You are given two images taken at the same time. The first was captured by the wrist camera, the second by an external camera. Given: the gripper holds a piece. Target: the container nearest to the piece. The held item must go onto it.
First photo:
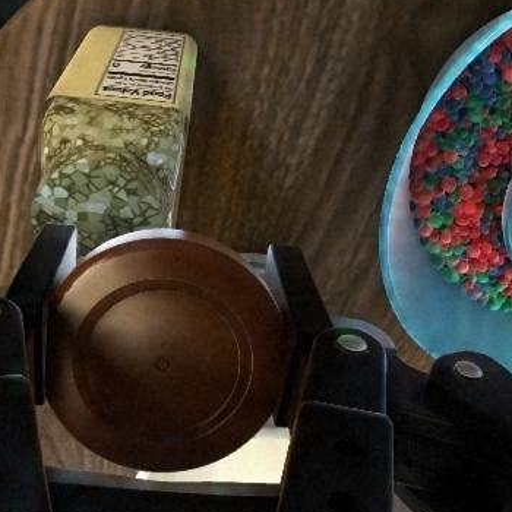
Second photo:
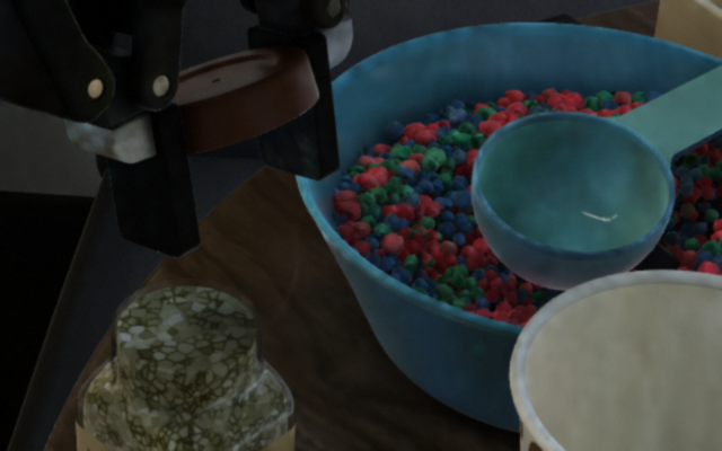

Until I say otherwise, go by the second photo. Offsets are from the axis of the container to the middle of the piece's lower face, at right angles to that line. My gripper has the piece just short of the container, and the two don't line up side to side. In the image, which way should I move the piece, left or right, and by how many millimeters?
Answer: Left, 10.0 mm
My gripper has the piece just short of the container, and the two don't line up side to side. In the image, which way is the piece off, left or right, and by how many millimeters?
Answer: Right, 10.0 mm
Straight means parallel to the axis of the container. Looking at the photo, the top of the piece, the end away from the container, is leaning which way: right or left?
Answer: left
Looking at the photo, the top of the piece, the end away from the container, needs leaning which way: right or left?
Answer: right
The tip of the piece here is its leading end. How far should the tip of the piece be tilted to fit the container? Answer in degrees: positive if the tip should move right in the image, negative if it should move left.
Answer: -18°
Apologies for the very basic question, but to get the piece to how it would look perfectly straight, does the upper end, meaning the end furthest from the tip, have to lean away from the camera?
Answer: No
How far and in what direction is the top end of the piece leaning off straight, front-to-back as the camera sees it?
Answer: 20° away from the camera
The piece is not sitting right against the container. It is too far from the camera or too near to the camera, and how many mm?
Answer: Too far from the camera, by 19.7 mm.
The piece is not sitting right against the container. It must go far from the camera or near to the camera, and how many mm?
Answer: Near to the camera, by 19.7 mm.
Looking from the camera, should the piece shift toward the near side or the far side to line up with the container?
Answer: Near side
